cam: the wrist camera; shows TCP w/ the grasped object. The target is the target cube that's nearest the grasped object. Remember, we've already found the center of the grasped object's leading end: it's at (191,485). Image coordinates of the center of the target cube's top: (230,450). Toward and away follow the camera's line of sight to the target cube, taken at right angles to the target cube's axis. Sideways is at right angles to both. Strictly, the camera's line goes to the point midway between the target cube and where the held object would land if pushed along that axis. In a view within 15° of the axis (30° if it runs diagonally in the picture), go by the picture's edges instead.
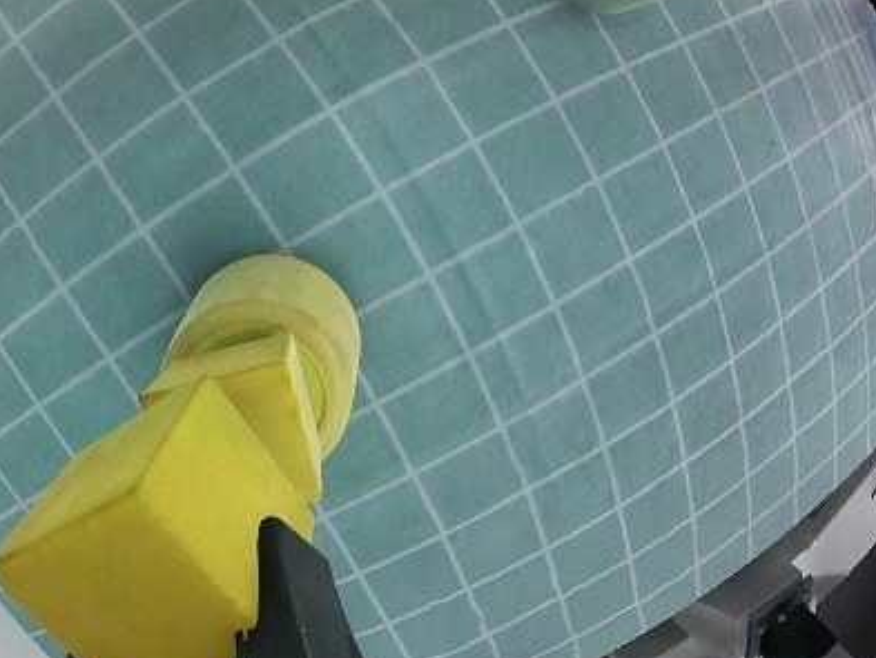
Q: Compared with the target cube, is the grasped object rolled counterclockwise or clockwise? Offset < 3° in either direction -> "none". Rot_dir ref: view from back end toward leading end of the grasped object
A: counterclockwise

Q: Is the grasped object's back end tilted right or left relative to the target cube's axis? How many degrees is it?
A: 0°

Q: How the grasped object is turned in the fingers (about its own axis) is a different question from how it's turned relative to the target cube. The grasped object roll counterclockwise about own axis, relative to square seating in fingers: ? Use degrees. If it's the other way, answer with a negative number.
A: +2
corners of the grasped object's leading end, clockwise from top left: (74,453), (208,369), (316,515), (177,571)
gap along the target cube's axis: 21 mm
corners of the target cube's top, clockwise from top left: (135,396), (287,359), (323,502), (181,527)

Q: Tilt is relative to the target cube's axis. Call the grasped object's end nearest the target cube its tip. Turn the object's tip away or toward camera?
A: away

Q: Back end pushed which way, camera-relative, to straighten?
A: Toward the camera.
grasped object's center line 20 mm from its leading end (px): (158,554)

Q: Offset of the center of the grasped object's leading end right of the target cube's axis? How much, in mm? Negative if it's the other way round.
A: -5

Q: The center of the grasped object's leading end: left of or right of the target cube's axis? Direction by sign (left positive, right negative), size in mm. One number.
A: +5
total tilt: 9°
